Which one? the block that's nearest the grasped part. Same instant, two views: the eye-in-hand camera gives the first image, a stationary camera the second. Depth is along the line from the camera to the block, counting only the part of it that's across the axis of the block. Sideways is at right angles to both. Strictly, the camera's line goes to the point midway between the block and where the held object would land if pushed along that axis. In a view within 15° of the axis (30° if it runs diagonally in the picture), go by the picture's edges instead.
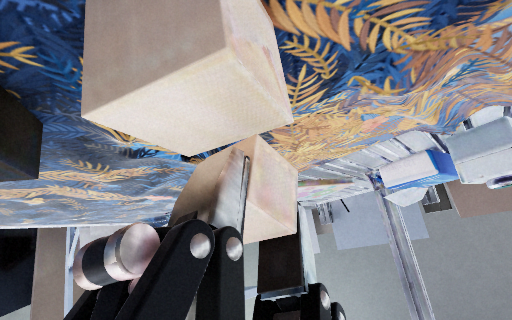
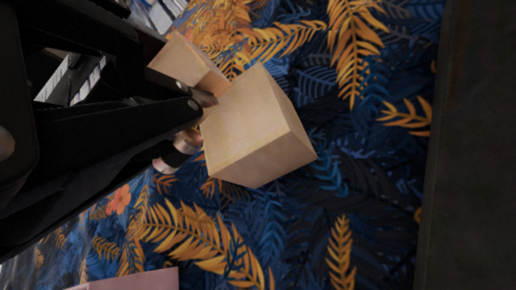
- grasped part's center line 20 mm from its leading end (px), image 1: [246, 203]

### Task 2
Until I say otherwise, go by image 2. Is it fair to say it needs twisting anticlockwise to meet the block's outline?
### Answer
No

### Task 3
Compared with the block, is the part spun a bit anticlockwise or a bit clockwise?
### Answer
anticlockwise
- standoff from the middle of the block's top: 15 mm

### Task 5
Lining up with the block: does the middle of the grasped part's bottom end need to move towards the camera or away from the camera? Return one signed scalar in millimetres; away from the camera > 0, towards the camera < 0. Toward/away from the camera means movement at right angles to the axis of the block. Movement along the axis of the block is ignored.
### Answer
-25

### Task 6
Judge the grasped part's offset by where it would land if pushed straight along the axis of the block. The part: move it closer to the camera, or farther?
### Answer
Closer
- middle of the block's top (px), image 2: [234, 116]
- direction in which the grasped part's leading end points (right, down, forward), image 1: [0.11, -0.79, 0.61]
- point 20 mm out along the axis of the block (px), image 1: [206, 168]
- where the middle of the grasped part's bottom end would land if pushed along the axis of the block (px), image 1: [247, 132]
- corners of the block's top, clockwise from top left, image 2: [195, 105], [259, 59], [290, 130], [208, 176]

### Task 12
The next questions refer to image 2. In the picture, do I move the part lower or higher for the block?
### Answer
Move it lower in the picture.

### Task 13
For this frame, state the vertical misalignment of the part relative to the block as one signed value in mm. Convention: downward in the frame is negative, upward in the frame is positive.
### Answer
+4 mm
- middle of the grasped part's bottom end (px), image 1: [252, 164]
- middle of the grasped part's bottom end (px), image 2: [203, 85]
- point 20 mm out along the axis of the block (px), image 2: [214, 101]
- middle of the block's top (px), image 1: [201, 120]
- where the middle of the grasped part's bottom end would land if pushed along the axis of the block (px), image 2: [218, 96]
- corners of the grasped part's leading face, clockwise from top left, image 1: [205, 157], [256, 132], [298, 170], [248, 188]

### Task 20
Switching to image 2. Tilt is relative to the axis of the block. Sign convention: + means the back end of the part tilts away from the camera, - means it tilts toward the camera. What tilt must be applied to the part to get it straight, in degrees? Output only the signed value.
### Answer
+23.6

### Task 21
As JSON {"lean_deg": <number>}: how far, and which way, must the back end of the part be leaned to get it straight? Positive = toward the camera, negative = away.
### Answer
{"lean_deg": -23.6}

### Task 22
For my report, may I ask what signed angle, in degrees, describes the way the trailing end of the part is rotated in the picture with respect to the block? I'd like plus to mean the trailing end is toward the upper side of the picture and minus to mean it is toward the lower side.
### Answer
-6.6°

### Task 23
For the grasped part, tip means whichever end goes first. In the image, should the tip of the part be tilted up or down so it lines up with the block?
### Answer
down
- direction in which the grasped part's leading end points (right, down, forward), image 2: [0.27, -0.01, 0.96]

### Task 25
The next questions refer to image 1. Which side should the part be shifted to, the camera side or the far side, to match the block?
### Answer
The camera side, 17 mm.

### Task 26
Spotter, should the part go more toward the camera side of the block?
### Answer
Yes
